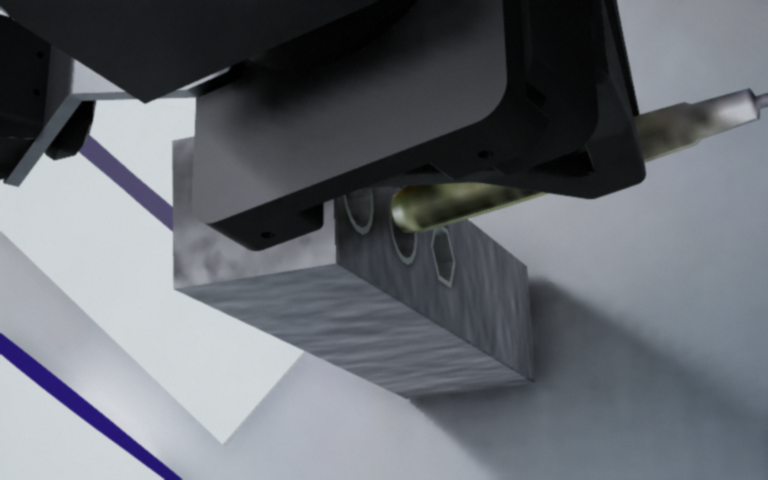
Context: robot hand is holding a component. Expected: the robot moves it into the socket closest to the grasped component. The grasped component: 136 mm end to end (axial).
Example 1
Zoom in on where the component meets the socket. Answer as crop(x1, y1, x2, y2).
crop(280, 130, 480, 330)
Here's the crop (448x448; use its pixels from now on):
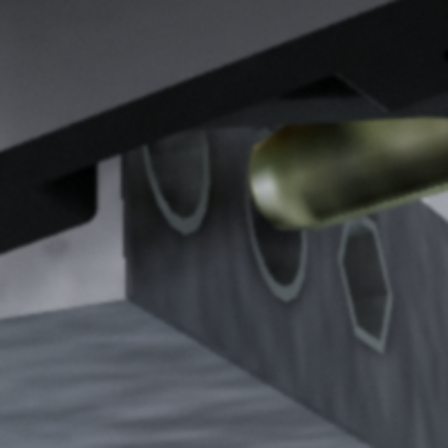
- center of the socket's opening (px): (276, 214)
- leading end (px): (259, 190)
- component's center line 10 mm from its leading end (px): (344, 163)
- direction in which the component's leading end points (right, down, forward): [-0.87, 0.26, 0.42]
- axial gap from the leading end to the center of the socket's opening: 1 mm
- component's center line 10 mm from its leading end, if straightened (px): (349, 175)
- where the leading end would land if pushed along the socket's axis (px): (249, 191)
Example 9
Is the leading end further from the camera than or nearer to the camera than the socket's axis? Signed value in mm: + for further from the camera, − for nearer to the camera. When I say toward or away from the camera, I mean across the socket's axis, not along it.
-7
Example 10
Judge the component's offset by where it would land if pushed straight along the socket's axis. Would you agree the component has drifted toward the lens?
Yes
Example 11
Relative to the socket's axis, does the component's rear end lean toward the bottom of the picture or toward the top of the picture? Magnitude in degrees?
up, 7°
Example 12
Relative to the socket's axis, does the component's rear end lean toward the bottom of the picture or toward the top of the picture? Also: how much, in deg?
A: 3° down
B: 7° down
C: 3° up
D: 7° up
D
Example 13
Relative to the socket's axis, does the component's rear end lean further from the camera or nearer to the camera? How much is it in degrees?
nearer, 5°
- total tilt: 9°
